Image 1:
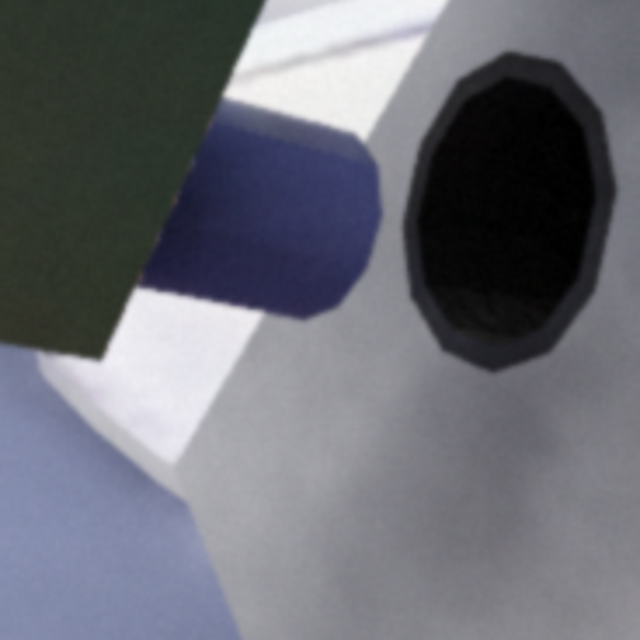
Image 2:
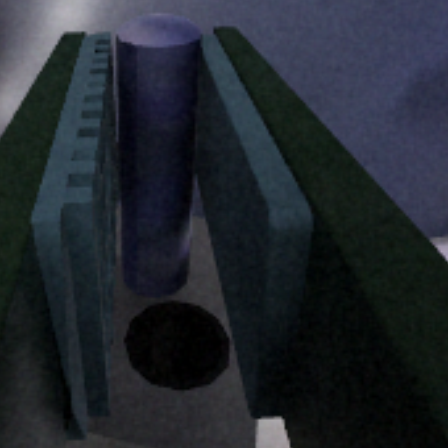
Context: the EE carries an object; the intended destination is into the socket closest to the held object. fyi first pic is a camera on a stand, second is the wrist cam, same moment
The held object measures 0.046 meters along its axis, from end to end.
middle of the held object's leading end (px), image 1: x=330, y=225
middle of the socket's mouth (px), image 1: x=499, y=210
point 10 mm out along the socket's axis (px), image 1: x=361, y=191
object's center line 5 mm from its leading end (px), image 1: x=259, y=210
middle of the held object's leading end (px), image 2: x=155, y=275
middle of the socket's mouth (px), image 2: x=177, y=341
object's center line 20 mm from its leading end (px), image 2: x=156, y=181
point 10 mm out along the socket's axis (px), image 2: x=179, y=298
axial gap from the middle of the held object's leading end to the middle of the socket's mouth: 14.3 mm
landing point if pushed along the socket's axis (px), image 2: x=153, y=337
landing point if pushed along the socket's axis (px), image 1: x=536, y=253

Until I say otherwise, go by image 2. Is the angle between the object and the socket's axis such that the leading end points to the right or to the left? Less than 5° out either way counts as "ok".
ok

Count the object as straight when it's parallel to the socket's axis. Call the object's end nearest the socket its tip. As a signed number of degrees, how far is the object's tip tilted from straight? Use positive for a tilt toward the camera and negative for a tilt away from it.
-5°

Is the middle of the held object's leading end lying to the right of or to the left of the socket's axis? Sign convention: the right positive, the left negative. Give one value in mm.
-4.6

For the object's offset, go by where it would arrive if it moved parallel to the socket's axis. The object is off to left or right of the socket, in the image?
Left

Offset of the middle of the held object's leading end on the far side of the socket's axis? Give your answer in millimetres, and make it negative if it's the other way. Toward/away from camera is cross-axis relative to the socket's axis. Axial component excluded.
0.4

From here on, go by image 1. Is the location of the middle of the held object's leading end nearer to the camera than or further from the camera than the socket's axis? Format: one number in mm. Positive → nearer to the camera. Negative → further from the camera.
3.9

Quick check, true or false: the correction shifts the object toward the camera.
False
